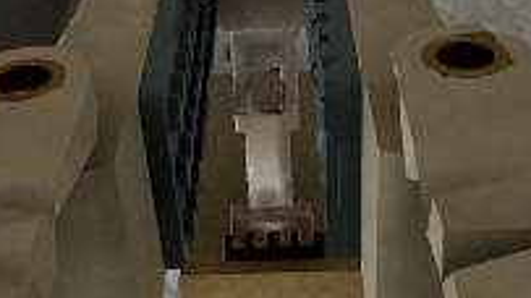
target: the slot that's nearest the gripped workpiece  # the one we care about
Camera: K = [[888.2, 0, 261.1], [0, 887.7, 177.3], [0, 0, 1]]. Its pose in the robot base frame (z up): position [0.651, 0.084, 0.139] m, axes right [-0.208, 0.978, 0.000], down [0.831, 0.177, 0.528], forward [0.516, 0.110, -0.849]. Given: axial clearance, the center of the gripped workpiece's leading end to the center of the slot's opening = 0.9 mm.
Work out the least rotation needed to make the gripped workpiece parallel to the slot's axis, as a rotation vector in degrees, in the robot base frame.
[-2, 6, -1]
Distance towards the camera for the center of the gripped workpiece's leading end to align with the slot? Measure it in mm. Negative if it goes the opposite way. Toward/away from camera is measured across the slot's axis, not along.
0
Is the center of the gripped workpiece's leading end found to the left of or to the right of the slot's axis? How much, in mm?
0 mm
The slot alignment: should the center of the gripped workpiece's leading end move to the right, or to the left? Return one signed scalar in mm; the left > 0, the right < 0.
0
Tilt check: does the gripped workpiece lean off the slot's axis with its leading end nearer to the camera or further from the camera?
nearer
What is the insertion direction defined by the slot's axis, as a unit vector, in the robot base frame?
[0.97, 0.24, 0.00]
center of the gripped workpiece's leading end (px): [272, 242]
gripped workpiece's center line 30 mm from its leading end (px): [264, 61]
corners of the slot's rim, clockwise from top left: [223, 234], [323, 231], [326, 259], [221, 261]
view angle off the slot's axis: 54°
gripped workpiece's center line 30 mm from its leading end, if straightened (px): [267, 69]
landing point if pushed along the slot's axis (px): [272, 247]
